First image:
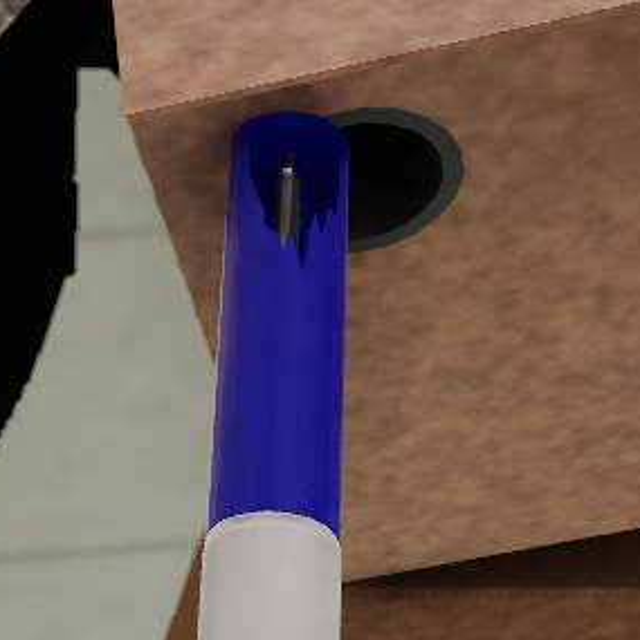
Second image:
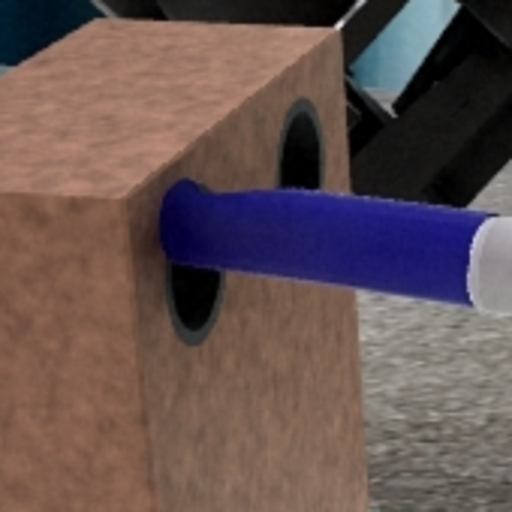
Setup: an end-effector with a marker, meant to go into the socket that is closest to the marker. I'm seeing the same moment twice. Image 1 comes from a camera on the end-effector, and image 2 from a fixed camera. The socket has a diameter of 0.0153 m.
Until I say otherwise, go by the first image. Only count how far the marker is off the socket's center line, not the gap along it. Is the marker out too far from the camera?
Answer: No
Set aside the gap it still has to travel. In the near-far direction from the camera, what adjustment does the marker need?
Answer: Move it farther from the camera.
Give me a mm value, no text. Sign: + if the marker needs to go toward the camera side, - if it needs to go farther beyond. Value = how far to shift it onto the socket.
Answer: -7.3
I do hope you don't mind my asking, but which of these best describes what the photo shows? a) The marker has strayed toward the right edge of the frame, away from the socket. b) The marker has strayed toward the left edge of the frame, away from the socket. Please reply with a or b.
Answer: b
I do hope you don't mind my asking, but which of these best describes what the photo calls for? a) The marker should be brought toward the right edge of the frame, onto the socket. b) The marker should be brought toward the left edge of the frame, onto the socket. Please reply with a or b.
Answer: a
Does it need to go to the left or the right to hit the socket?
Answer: right
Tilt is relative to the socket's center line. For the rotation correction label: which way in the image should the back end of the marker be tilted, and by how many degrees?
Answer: Right, 9.1°
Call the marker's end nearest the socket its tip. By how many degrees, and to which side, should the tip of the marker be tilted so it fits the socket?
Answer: 9.1° to the left
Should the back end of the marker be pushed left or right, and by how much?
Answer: Right, 9.1°
